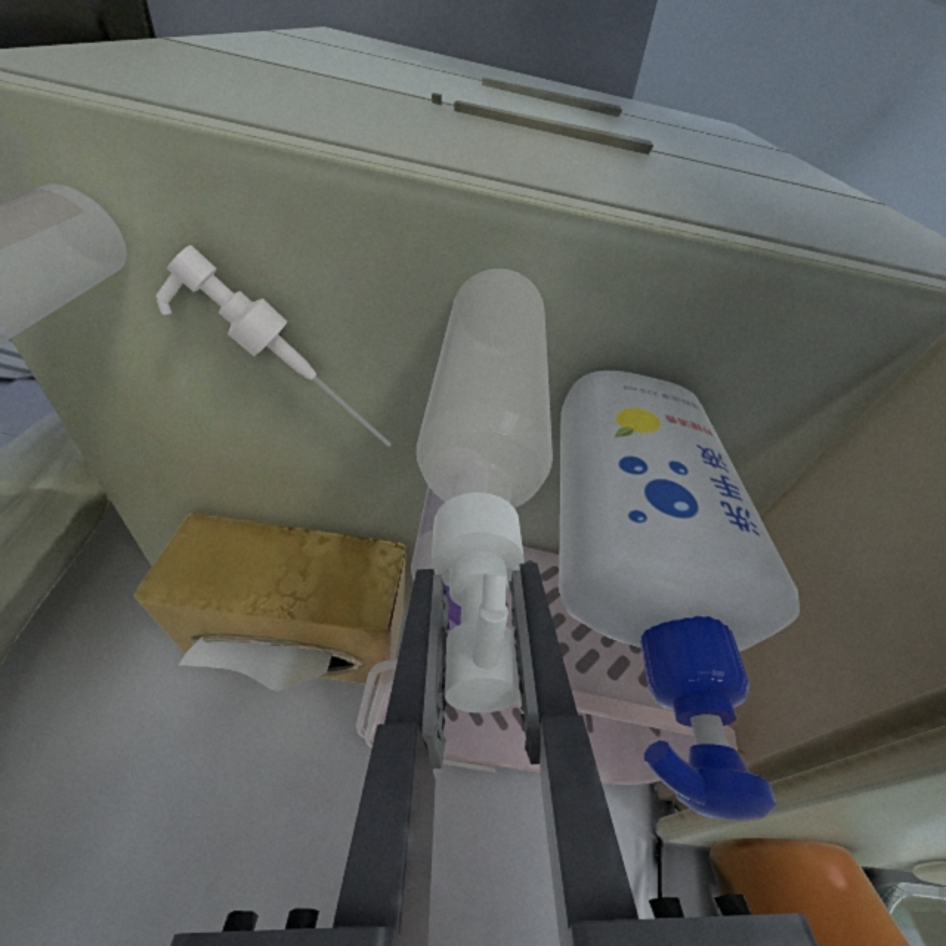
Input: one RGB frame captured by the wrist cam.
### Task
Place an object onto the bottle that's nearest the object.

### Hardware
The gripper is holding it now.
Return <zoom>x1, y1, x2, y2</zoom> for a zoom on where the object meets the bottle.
<zoom>260, 440, 690, 870</zoom>
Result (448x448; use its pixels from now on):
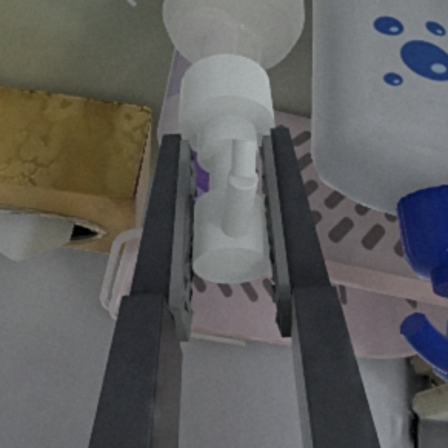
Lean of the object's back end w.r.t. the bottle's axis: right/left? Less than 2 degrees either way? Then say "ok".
Right
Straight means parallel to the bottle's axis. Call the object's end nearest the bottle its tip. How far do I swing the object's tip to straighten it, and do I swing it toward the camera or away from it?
9°, toward the camera
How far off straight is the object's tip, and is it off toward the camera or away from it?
9°, away from the camera
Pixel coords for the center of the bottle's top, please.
(229, 48)
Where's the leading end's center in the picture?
(225, 86)
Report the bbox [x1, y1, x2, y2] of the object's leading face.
[180, 51, 269, 116]
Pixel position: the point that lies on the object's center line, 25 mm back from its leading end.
(228, 157)
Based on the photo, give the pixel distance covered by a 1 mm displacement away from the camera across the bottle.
2.2
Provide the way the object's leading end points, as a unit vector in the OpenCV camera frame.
[-0.03, -0.60, 0.80]
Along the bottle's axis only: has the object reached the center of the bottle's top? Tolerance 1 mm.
No
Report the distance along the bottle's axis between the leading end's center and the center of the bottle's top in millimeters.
14.1 mm
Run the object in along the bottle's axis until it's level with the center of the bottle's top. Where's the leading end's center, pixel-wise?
(228, 49)
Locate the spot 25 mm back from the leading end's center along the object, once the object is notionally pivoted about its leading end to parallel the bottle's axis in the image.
(216, 166)
